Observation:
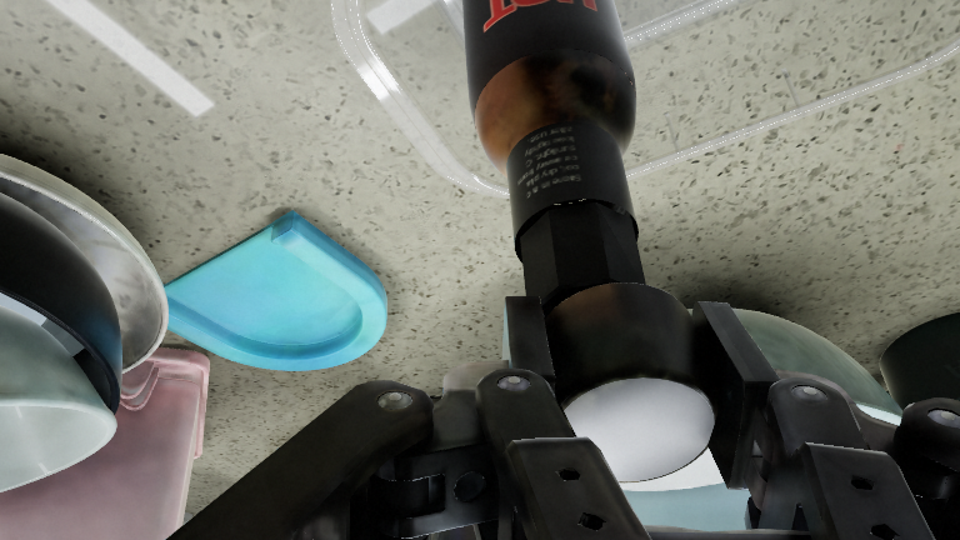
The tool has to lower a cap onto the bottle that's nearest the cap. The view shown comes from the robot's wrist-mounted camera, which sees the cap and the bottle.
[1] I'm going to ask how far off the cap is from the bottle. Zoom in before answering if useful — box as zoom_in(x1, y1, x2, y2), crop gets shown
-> zoom_in(450, 200, 790, 540)
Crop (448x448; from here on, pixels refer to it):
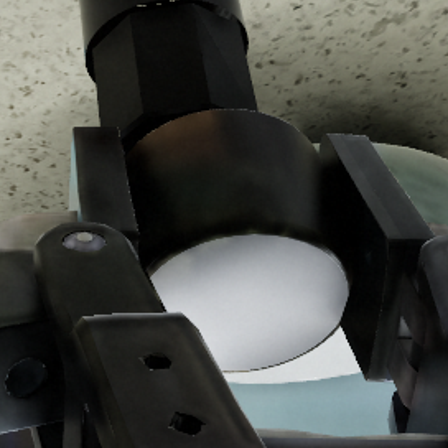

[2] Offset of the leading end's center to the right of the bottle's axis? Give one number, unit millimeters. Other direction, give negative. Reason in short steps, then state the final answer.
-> Leading end at (217, 186), bottle at (183, 153)
Gap along the axis ≈ 8.9 mm
Pushed straight on, it lands at (209, 141)
Its miss has a component of 27.3 px to the right
Scale that way ≈ 5.98 px/mm
Offset = 27.3 / 5.98 = 4.6 mm
Answer: 4.6

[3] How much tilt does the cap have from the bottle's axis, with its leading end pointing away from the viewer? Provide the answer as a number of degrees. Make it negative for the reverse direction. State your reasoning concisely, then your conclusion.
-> If it were straight, the cap would be seen about 58° from end-on
It's seen about 45° from end-on
Its tail end leans 58 - 45 = 13° toward the viewer, so its leading end points away from the viewer
Answer: 13

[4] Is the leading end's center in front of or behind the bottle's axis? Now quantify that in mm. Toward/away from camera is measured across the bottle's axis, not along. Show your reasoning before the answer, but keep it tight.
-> Leading end at (217, 186), bottle at (183, 153)
Gap along the axis ≈ 8.9 mm
Pushed straight on, it lands at (209, 141)
Its miss has a component of 8.1 px toward the viewer
Scale that way ≈ 3.32 px/mm
Offset = 8.1 / 3.32 = 2.4 mm
Answer: 2.4 mm in front
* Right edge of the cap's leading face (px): (322, 170)
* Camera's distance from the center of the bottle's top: 18.0 cm
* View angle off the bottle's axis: 56°
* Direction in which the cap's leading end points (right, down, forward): [0.00, -0.64, 0.77]
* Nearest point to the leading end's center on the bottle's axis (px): (190, 198)
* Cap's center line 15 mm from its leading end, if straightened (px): (232, 268)
